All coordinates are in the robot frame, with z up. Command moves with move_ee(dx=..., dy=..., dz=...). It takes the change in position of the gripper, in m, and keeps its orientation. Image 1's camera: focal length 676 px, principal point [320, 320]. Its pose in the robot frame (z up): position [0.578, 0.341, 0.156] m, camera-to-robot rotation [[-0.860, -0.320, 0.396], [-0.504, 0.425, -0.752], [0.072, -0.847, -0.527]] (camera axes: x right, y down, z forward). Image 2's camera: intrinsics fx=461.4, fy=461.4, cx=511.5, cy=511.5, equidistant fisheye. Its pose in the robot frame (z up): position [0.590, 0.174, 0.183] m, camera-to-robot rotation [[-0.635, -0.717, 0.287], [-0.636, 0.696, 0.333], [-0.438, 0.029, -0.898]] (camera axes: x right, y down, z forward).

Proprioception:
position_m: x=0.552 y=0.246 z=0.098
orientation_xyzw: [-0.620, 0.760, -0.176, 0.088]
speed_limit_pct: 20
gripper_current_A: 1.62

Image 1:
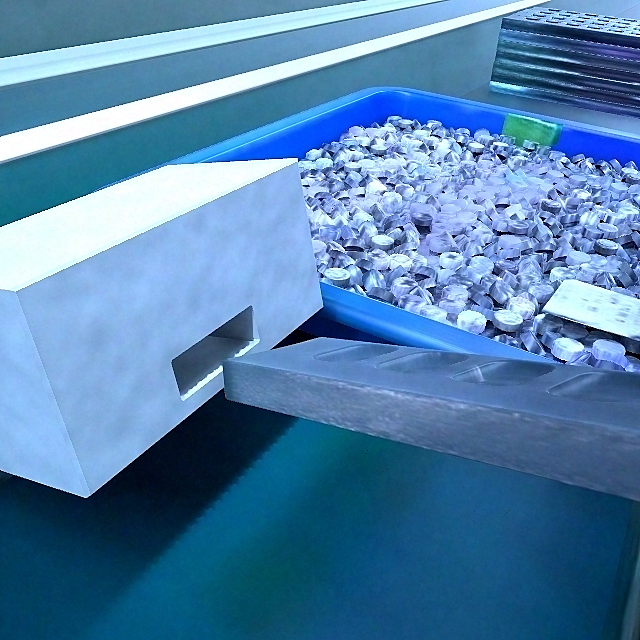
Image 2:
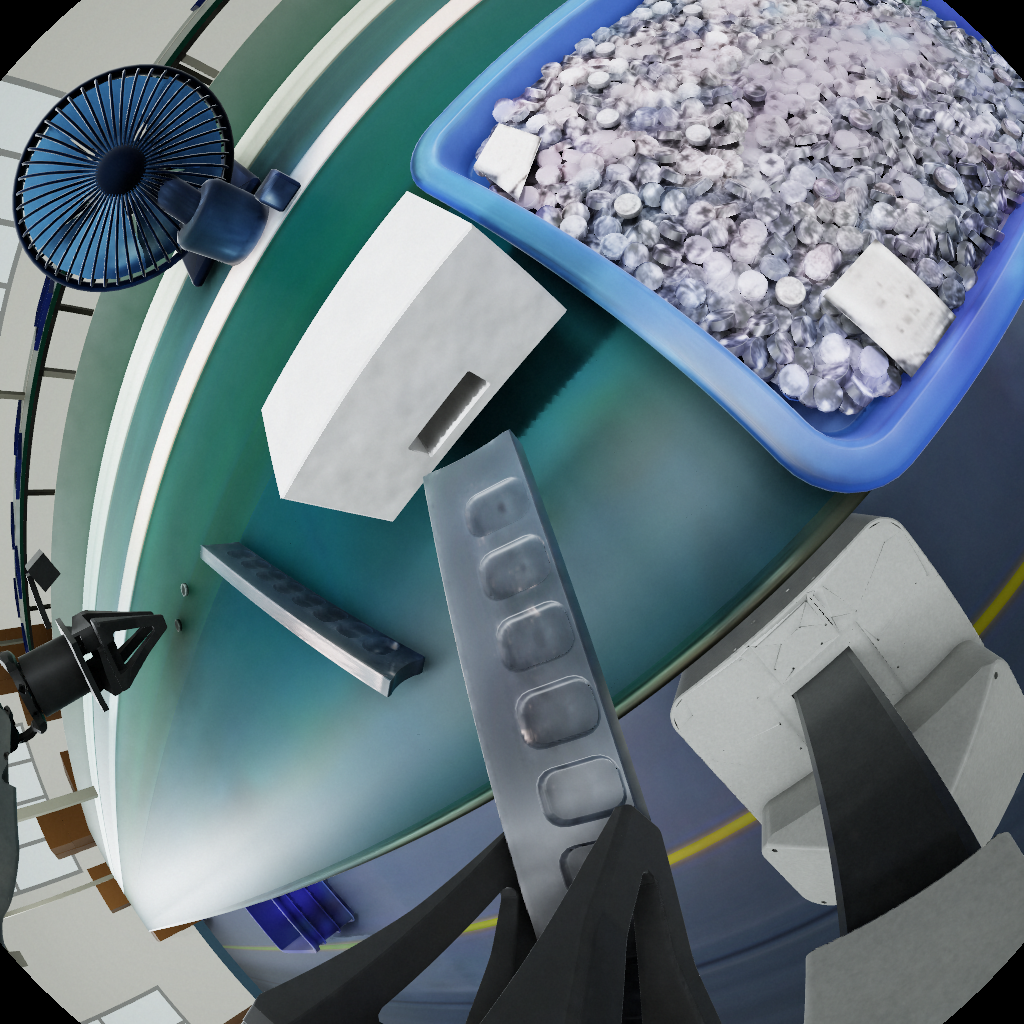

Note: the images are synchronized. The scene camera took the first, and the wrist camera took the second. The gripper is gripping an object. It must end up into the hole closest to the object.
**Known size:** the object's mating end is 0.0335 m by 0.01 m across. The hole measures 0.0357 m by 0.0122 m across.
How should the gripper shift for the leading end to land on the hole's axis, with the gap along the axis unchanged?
move_ee(dx=0.000, dy=-0.003, dz=0.001)
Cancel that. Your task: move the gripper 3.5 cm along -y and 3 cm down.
move_ee(dx=0.000, dy=-0.035, dz=-0.030)
